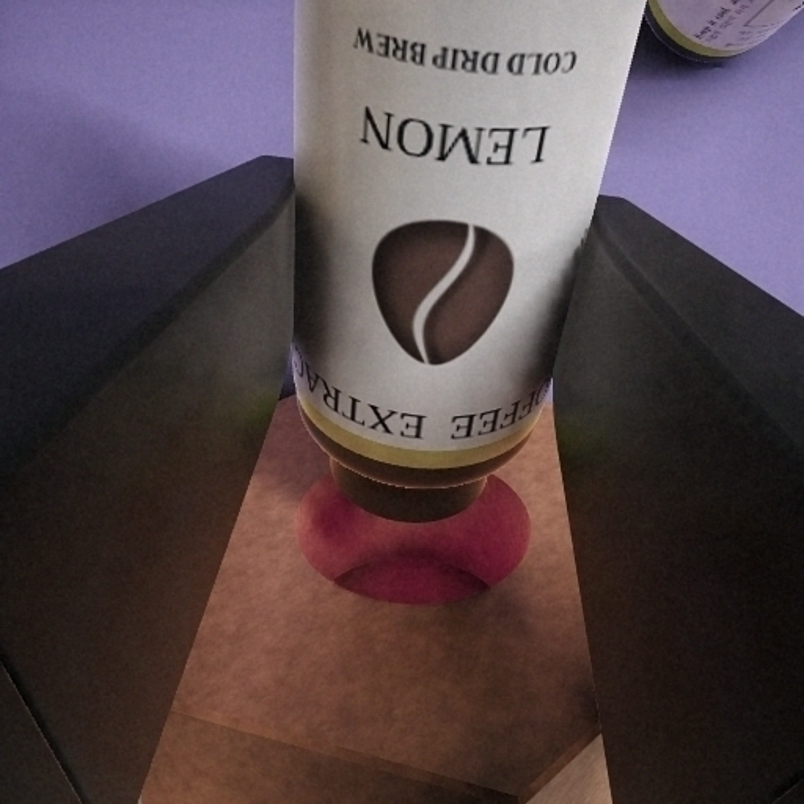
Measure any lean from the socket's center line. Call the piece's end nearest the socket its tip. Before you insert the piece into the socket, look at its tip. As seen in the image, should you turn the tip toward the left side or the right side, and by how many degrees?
The right side, 3.9 degrees
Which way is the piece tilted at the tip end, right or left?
Left
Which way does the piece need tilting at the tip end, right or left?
Right
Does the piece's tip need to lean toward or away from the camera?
It needs to lean toward the camera.
